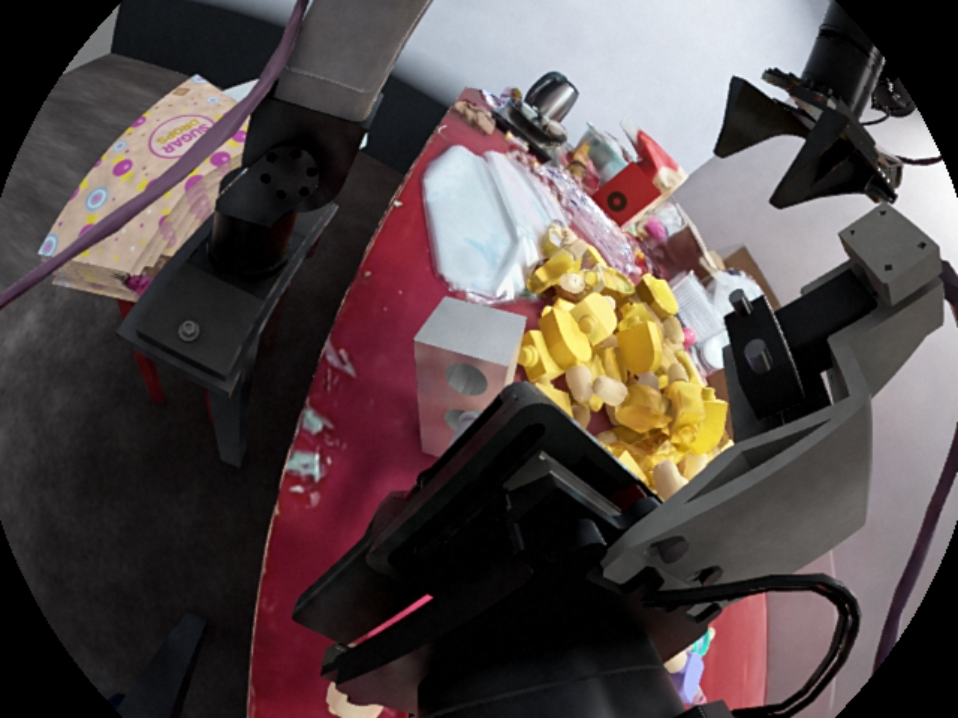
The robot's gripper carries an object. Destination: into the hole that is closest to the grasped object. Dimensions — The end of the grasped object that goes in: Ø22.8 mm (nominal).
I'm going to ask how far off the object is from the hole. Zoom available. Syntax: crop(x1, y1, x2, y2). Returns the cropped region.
crop(410, 350, 560, 500)
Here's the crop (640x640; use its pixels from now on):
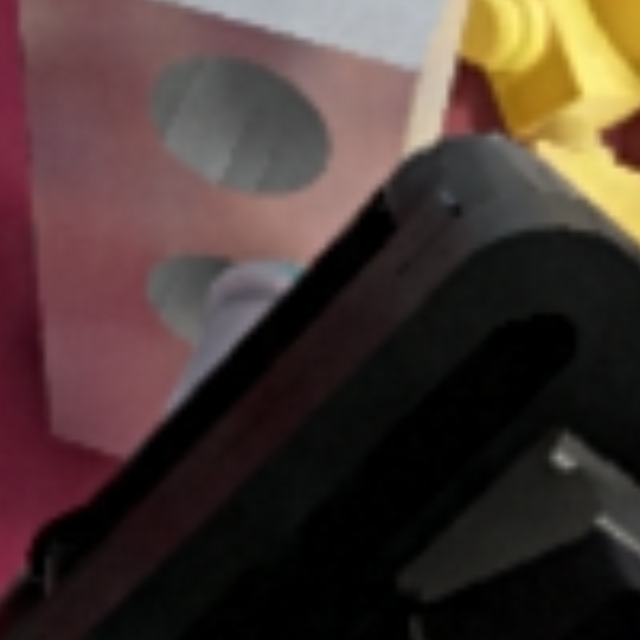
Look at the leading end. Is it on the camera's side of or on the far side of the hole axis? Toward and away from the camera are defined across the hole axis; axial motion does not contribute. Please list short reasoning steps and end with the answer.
Leading end at (293, 311), hole at (224, 309)
Gap along the axis ≈ 1.1 mm
Pushed straight in, it lands at (295, 306)
Its miss has a component of 31.4 px towards the camera
Scale that way ≈ 4.04 px/mm
Offset = 31.4 / 4.04 = 7.8 mm
So: Camera's side
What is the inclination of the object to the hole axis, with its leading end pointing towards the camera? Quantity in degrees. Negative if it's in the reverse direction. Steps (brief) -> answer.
If it were straight, the object would be seen about 55° from end-on
It's seen about 54° from end-on
Its rear end leans 55 - 54 = 1° towards the camera, so its leading end points away from the camera
So: -1
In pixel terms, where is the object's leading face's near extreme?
(314, 265)
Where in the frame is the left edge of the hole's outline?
(146, 276)
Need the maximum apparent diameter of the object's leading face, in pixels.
164
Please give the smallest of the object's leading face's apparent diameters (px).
95
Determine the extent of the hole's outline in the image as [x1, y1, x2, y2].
[146, 253, 304, 362]
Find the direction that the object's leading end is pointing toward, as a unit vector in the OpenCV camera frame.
[0.31, -0.63, 0.71]
